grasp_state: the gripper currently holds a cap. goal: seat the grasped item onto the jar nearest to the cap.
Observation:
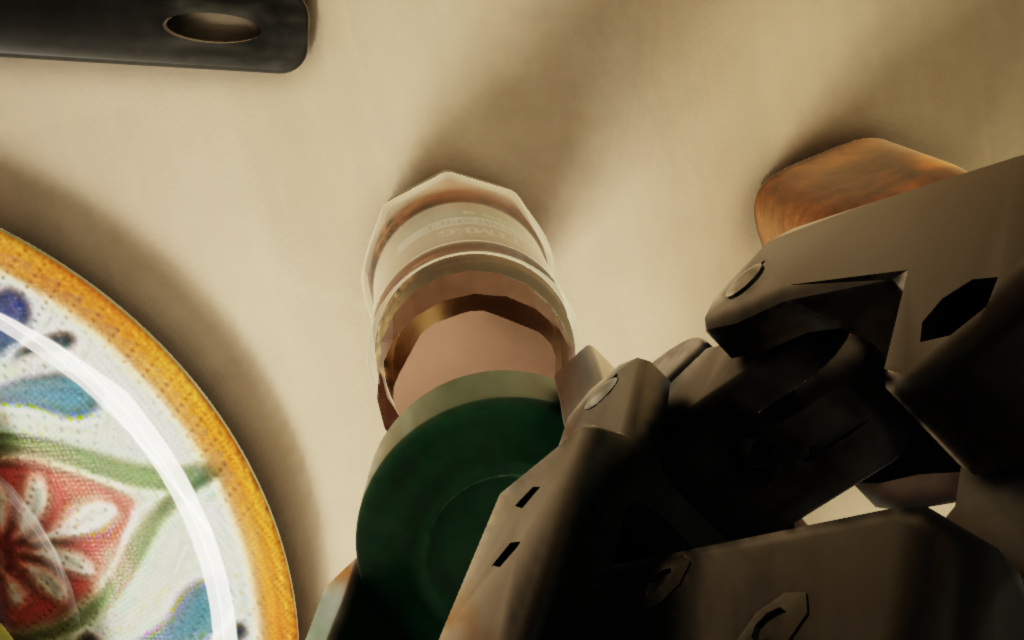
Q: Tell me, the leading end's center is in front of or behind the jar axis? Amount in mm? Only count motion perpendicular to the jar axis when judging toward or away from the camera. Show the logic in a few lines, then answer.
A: Leading end at [501, 499], jar at [478, 394]
Gap along the axis ≈ 33.0 mm
Pushed straight on, it lands at [486, 420]
Its miss has a component of 27.4 px away from the viewer
Scale that way ≈ 5.38 px/mm
Offset = 27.4 / 5.38 = 5.1 mm
=> 5.1 mm behind
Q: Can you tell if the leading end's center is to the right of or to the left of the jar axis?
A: Right
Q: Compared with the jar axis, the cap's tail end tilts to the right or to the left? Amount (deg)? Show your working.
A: Leading end at [501, 499]
10 mm back along its center line: [505, 526]
If it were straight, that would be at [507, 529]
The difference has a component of 1.2 px to the left
At about 7.11 px/mm, that's 1.2 / 7.11 = 0.2 mm
Its tail end leans asin(0.2 / 10) = 1° that way, so its leading end points to the right
=> 1° left
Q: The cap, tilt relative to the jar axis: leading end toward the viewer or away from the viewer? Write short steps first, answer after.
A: If it were straight, the cap would be seen about 25° from end-on
It's seen about 23° from end-on
Its tail end leans 25 - 23 = 2° toward the viewer, so its leading end points away from the viewer
=> Away
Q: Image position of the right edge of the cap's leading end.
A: [634, 474]
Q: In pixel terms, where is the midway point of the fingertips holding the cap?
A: [505, 514]
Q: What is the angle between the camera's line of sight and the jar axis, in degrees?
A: 20
